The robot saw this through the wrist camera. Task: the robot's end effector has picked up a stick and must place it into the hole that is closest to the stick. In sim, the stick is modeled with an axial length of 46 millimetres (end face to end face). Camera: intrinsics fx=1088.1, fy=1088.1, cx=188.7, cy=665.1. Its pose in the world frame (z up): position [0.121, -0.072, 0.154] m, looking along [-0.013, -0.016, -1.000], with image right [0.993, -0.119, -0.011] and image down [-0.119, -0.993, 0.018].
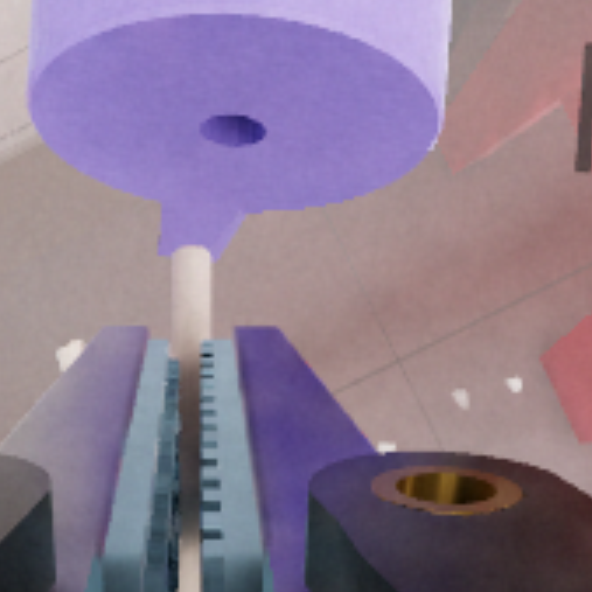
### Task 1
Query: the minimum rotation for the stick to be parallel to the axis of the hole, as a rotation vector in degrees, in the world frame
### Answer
[1, 0, -3]

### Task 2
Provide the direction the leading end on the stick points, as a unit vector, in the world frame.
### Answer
[0.12, 0.99, -0.03]

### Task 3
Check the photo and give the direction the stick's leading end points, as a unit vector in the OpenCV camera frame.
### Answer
[0.00, -1.00, 0.01]

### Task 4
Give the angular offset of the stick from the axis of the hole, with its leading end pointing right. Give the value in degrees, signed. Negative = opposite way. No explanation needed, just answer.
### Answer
-3

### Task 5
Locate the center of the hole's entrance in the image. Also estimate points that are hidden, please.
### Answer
[232, 131]

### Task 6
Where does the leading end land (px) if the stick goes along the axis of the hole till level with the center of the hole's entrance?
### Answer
[198, 145]

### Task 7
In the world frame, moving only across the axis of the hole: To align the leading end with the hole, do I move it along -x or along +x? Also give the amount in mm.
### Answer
+x, 4 mm

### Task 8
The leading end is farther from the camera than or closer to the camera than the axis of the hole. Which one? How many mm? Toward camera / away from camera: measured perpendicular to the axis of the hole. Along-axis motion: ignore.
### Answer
Farther, 4 mm

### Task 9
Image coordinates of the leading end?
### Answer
[191, 250]

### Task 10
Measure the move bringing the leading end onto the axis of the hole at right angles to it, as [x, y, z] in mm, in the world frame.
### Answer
[3.6, -0.6, 3.8]

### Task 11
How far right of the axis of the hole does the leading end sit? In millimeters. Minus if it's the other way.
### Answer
-4

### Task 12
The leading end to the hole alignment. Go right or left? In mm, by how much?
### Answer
Right, 4 mm

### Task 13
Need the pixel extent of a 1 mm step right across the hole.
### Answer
9.7

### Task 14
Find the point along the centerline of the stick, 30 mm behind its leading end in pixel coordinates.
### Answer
[190, 530]
